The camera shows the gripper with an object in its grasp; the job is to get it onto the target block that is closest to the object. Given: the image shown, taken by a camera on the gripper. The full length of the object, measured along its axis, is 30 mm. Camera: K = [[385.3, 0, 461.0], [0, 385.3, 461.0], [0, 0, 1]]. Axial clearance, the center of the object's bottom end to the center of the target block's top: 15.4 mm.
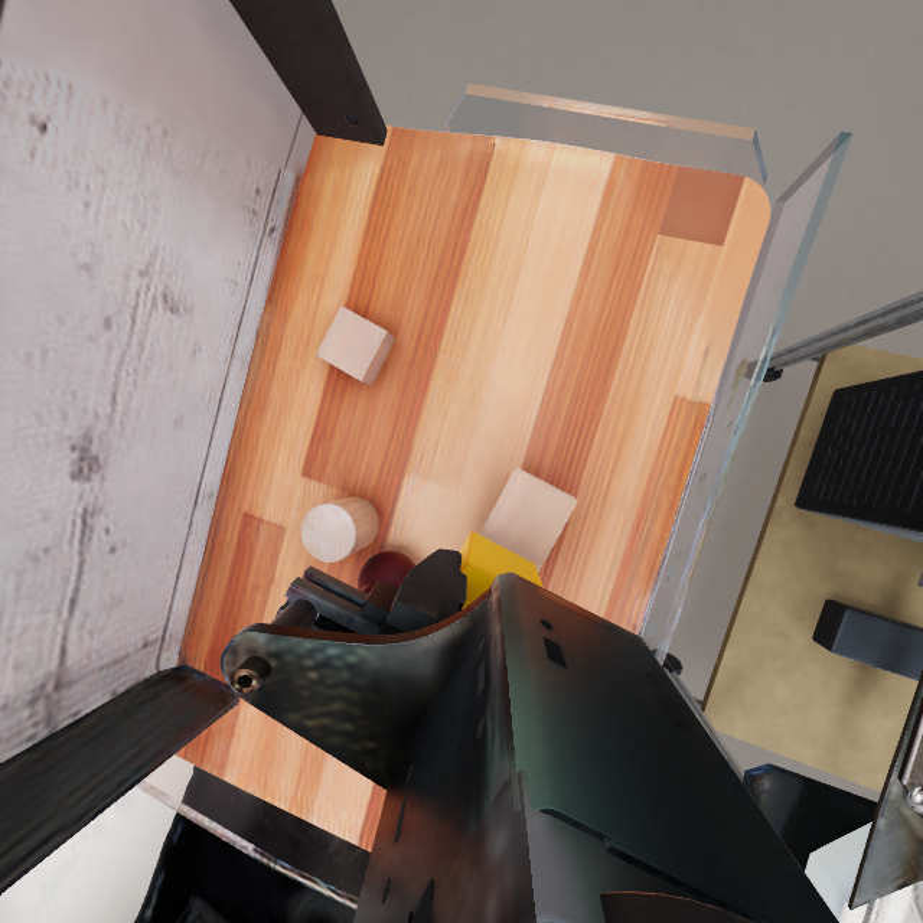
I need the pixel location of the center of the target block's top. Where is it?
(511, 548)
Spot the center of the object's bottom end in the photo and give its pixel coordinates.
(485, 579)
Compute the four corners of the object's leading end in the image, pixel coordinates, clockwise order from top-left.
(471, 529), (536, 563), (499, 626), (436, 594)
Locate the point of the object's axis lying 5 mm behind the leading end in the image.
(485, 585)
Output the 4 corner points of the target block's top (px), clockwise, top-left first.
(514, 467), (578, 501), (508, 628), (448, 592)
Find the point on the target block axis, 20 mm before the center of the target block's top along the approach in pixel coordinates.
(508, 561)
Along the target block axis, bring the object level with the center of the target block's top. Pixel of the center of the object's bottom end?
(489, 567)
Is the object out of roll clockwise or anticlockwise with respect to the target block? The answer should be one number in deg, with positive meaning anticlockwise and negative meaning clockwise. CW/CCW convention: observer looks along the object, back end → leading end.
-1
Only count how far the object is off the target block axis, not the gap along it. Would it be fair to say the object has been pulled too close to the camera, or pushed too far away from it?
pushed
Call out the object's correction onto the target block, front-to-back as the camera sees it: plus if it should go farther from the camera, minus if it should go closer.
-10 mm
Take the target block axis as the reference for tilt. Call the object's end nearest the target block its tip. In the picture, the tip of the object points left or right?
left
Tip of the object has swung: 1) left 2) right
1
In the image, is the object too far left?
Yes
